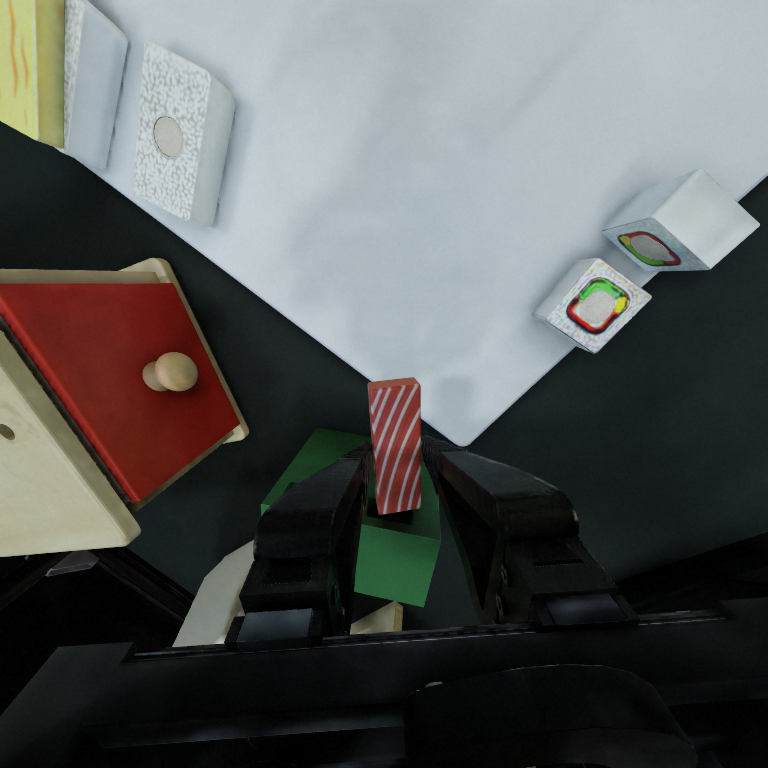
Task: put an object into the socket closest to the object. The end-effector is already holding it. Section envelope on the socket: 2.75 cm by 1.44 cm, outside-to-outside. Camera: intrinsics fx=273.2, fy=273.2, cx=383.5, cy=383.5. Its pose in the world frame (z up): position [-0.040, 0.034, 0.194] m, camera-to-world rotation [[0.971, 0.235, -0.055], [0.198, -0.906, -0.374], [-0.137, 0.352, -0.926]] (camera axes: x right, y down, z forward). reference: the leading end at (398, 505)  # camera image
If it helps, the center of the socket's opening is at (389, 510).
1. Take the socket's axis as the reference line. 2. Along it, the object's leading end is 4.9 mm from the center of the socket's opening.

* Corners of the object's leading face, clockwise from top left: (375, 501), (416, 495), (421, 509), (378, 516)
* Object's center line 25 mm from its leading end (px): (396, 468)
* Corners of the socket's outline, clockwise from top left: (368, 496), (413, 505), (412, 525), (363, 515)
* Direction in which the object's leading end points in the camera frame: [0.05, 0.94, 0.34]
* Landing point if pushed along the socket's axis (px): (397, 511)
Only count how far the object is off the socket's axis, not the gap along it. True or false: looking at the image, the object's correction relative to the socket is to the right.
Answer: False
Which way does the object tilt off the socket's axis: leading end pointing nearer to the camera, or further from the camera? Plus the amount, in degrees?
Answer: 0°
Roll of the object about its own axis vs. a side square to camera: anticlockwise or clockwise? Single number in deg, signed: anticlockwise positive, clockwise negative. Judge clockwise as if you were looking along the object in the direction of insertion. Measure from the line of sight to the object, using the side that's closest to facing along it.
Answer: 10
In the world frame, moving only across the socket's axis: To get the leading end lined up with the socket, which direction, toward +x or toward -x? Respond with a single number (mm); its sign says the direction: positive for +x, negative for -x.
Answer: -4.2
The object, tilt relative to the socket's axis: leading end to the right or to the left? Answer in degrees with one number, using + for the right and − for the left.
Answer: 9
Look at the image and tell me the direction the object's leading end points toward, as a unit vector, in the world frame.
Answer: [0.25, -0.97, 0.01]
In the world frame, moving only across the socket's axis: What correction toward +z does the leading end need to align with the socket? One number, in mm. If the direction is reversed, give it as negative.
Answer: 0.3
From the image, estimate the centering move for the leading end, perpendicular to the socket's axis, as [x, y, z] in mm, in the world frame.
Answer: [-4.2, -0.4, 0.3]
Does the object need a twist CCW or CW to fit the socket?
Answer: It needs a 17° twist CW.
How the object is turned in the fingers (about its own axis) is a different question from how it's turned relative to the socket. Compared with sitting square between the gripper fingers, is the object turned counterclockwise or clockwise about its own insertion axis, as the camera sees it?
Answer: Counterclockwise
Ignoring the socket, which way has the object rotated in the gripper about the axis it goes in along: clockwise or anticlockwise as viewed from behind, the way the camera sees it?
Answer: anticlockwise
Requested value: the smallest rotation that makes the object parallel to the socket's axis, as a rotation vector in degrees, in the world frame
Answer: [0, 0, -9]
